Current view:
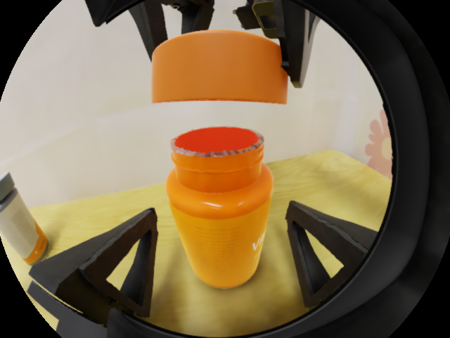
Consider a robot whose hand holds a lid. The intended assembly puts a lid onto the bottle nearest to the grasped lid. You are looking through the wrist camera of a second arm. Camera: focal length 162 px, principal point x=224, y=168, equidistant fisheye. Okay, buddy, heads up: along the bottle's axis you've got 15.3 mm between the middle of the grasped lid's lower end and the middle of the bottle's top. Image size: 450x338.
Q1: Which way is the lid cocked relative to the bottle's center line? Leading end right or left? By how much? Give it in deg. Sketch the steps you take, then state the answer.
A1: Leading end at x=219, y=100
10 mm back along its center line: x=219, y=75
If it were straight, that would be at x=218, y=74
The difference has a component of 1.6 px right
At about 2.68 px/mm, that's 1.6 / 2.68 = 0.6 mm
Its top leans asin(0.6 / 10) = 3° that way, so its leading end points left
Answer: 3° left

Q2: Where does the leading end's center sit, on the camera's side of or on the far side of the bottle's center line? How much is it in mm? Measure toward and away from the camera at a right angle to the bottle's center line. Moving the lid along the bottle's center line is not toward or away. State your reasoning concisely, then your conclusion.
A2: Leading end at x=219, y=100, bottle at x=217, y=136
Gap along the axis ≈ 15.3 mm
Pushed straight on, it lands at x=220, y=138
Its miss has a component of 2.2 px towards the camera
Scale that way ≈ 0.69 px/mm
Offset = 2.2 / 0.69 = 3.2 mm
Answer: 3.2 mm to the camera's side

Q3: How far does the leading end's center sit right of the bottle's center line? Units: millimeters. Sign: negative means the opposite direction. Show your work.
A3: Leading end at x=219, y=100, bottle at x=217, y=136
Gap along the axis ≈ 15.3 mm
Pushed straight on, it lands at x=220, y=138
Its miss has a component of 3.7 px right
Scale that way ≈ 2.41 px/mm
Offset = 3.7 / 2.41 = 1.5 mm
Answer: +1.5

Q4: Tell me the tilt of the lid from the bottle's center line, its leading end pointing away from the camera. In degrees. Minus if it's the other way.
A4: -4

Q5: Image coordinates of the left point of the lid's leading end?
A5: x=156, y=103

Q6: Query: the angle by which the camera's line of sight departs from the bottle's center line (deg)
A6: 74

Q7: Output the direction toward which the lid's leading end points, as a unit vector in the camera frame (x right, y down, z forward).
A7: [-0.02, 0.91, 0.41]
